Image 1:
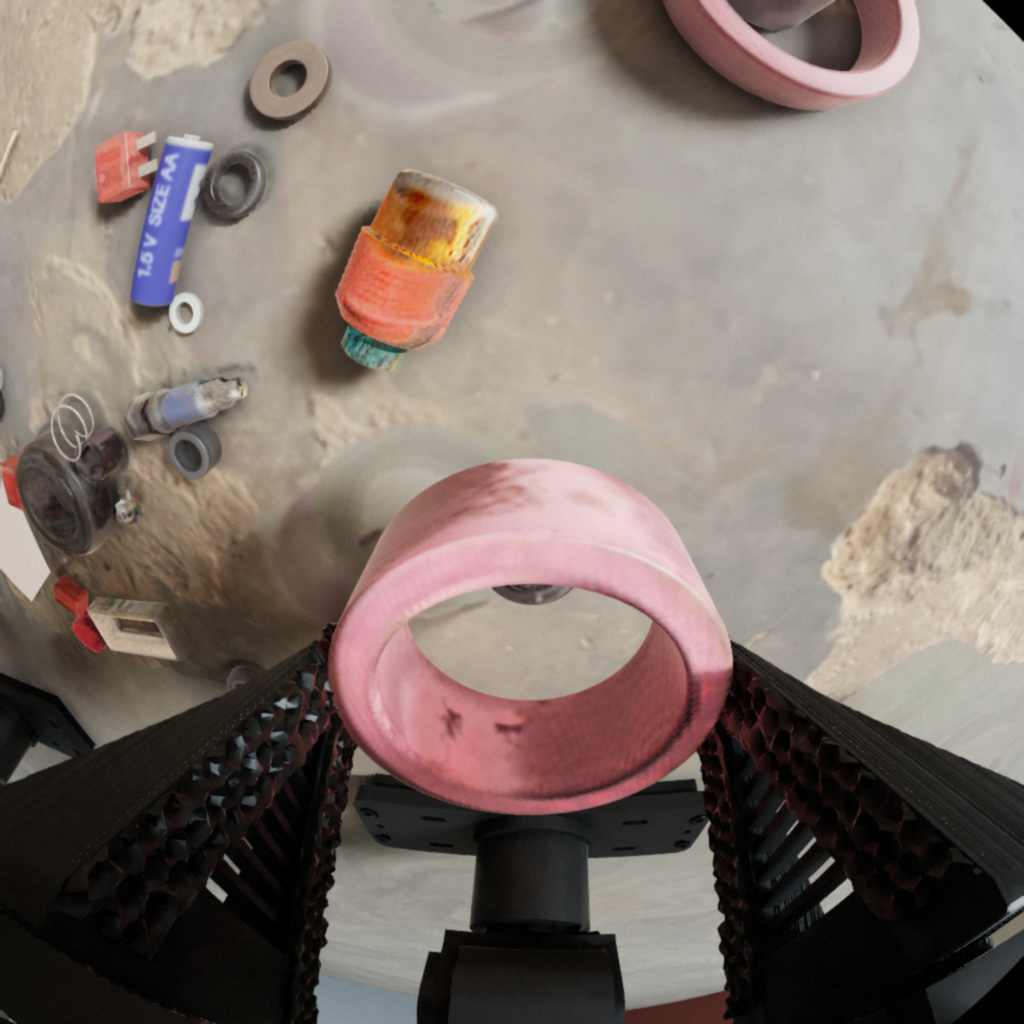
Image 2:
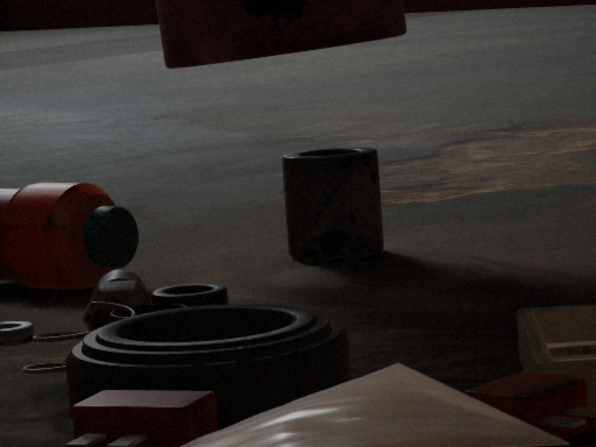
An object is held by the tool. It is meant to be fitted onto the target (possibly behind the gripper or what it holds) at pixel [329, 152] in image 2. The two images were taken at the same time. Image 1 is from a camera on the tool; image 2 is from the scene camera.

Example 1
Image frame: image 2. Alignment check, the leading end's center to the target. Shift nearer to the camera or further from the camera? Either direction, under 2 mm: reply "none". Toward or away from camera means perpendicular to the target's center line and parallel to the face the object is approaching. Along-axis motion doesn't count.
none
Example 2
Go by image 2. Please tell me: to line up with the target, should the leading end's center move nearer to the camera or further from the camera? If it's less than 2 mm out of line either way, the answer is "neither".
neither
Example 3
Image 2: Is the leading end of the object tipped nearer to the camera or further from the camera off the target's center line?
Nearer
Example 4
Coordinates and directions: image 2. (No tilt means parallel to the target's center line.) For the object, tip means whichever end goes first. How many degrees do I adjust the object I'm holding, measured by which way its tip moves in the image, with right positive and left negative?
-4°
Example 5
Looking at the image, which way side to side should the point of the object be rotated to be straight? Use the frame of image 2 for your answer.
Left
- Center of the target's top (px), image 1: (532, 568)
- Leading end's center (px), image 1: (529, 612)
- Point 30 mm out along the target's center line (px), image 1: (529, 647)
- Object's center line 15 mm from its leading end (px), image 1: (530, 660)
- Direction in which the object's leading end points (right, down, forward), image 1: [0.03, -0.44, 0.90]
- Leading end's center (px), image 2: (286, 51)
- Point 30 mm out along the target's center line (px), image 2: (322, 48)
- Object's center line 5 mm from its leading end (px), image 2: (284, 34)
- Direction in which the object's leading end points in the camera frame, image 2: [0.14, 0.98, 0.10]
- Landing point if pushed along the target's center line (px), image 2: (293, 154)
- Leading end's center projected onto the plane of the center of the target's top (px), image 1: (532, 536)
